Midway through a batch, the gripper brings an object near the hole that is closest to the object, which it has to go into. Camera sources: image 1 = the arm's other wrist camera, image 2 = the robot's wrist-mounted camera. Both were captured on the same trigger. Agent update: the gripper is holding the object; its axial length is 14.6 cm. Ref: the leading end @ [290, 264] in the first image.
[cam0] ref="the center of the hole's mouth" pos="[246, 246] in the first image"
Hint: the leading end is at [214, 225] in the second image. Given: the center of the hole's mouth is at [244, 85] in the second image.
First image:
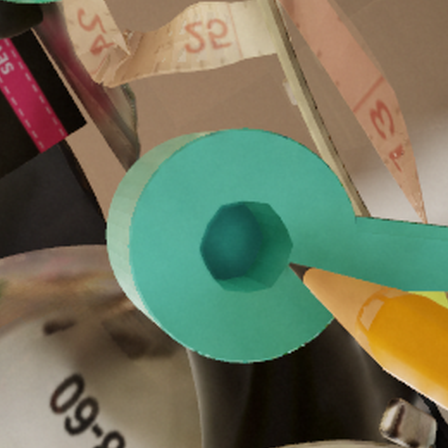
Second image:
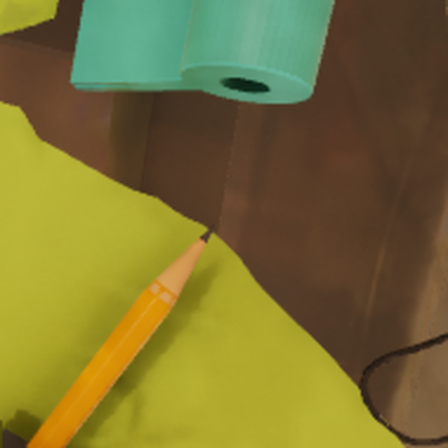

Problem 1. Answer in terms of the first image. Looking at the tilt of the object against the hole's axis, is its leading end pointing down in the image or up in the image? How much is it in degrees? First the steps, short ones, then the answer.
Leading end at [290, 264]
20 mm back along its center line: [412, 337]
If it were straight, that would be at [336, 279]
The difference has a component of 61.2 px down in the image
At about 11.72 px/mm, that's 61.2 / 11.72 = 5.2 mm
Its back end leans asin(5.2 / 20) = 15° that way, so its leading end points up in the image
Answer: Up, 15°

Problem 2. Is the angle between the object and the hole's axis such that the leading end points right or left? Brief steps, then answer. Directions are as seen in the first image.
Leading end at [290, 264]
20 mm back along its center line: [412, 337]
If it were straight, that would be at [336, 279]
The difference has a component of 81.6 px right
At about 11.41 px/mm, that's 81.6 / 11.41 = 7.2 mm
Its back end leans asin(7.2 / 20) = 21° that way, so its leading end points left
Answer: Left
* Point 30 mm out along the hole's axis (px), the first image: [299, 263]
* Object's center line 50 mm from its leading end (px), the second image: [72, 412]
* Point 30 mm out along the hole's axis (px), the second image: [211, 239]
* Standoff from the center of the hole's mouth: 27.1 mm
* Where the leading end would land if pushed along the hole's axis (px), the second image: [245, 85]
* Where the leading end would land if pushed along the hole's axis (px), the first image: [243, 249]

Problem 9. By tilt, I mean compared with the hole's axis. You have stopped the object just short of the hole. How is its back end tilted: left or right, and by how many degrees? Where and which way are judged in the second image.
Left, 26°

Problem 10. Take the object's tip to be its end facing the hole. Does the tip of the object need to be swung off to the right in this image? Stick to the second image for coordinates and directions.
No.

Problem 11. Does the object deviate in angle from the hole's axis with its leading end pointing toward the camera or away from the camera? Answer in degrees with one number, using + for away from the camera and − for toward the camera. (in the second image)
-2

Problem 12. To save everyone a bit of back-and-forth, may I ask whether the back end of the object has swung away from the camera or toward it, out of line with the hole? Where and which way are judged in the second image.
Away
